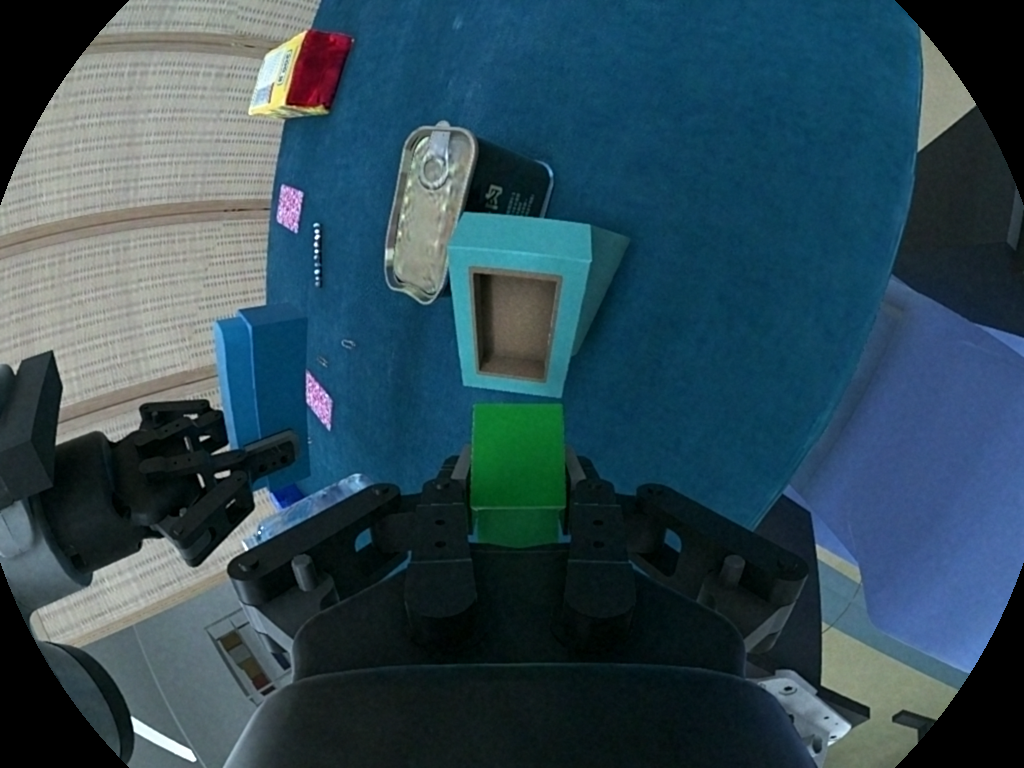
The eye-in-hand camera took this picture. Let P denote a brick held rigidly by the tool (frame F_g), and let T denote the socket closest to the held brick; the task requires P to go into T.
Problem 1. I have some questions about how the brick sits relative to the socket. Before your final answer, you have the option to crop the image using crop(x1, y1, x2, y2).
crop(260, 90, 760, 590)
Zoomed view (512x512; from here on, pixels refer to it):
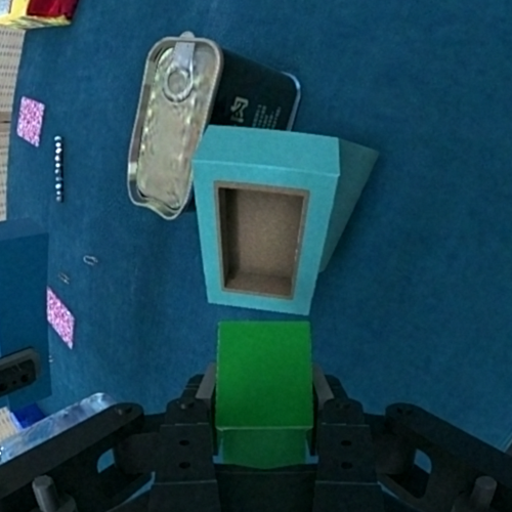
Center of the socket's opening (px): (258, 248)
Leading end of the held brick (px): (264, 346)
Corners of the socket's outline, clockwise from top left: (217, 186), (305, 196), (290, 296), (224, 287)
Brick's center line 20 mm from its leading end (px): (263, 394)
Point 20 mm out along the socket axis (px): (252, 282)
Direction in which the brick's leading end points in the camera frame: [0.01, -0.92, 0.38]
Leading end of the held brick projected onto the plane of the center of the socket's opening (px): (275, 267)

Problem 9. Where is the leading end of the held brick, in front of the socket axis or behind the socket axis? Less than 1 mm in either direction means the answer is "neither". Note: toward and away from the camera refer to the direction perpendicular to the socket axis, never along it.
Behind

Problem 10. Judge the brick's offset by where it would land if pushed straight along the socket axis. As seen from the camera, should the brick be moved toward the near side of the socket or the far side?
near

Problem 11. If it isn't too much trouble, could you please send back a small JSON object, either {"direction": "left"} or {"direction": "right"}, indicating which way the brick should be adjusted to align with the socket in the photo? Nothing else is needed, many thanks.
{"direction": "left"}

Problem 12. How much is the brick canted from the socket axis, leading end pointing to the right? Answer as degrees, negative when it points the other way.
-9

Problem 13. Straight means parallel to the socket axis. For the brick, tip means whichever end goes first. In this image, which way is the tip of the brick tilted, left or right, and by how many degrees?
Left, 9 degrees

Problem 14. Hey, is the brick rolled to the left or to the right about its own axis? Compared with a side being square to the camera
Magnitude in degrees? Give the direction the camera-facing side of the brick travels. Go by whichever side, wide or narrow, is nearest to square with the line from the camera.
0°

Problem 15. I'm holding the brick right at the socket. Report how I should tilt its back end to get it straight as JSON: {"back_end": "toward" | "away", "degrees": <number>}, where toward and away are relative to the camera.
{"back_end": "toward", "degrees": 13}
